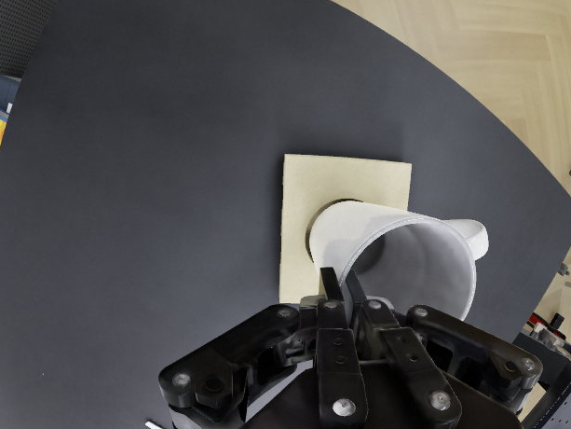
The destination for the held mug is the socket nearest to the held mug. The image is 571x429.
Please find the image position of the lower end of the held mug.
[348, 239]
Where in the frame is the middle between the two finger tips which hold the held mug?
[333, 286]
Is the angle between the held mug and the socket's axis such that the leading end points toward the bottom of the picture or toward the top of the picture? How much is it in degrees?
Down, 2°
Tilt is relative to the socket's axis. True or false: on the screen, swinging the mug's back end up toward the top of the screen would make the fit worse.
True
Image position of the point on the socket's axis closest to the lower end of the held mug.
[347, 240]
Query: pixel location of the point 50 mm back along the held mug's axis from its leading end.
[365, 255]
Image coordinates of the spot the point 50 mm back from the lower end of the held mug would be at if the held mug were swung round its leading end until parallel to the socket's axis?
[363, 258]
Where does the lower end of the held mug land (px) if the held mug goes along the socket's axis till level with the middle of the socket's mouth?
[346, 238]
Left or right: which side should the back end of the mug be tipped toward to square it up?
Left
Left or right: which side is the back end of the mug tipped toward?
Right
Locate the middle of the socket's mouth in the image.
[345, 239]
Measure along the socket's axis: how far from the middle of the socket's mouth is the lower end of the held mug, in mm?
Can't tell exactly at this size: roughly 0 to 24 mm. A closer look would help.
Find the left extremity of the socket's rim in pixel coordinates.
[304, 239]
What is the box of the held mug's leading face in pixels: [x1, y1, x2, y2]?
[309, 200, 384, 276]
